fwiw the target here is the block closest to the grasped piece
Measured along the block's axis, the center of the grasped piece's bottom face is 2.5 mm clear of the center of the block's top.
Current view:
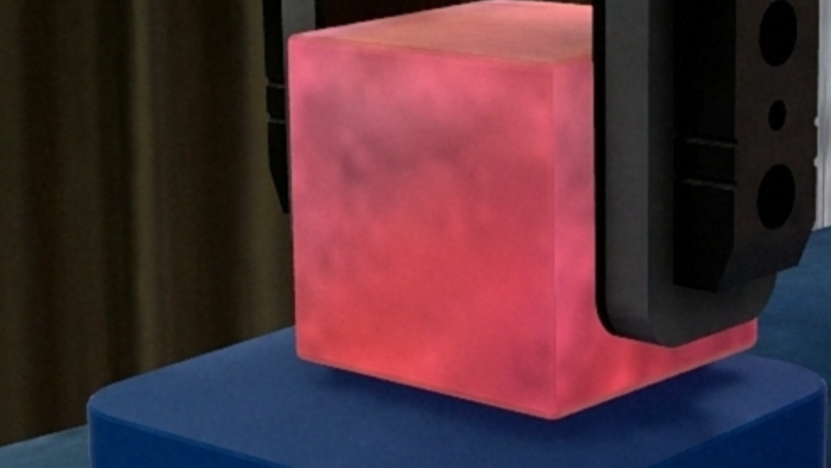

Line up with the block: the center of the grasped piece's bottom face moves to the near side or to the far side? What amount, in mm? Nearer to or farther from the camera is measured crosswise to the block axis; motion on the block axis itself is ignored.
Near side, 5 mm

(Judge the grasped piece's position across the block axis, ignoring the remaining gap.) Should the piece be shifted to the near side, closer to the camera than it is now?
Yes

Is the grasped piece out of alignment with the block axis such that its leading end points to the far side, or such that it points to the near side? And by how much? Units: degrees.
Near side, 1°

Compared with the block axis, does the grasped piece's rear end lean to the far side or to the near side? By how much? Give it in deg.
Far side, 1°

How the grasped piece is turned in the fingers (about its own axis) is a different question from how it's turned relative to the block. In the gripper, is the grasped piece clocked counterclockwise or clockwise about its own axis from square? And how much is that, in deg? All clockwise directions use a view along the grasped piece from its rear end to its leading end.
0°

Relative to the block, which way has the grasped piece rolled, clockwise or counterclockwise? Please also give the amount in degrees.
Clockwise, 2°

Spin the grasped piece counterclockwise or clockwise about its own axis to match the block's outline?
Counterclockwise

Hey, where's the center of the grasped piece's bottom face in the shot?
(525, 353)

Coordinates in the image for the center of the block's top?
(455, 388)

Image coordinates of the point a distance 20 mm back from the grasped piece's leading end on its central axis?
(523, 170)

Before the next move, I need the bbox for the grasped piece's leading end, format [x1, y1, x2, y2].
[292, 295, 760, 423]

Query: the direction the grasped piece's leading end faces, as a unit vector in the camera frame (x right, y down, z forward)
[0.04, 0.98, 0.17]

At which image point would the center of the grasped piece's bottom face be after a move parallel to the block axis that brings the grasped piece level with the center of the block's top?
(525, 375)

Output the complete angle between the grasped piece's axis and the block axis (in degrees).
1°
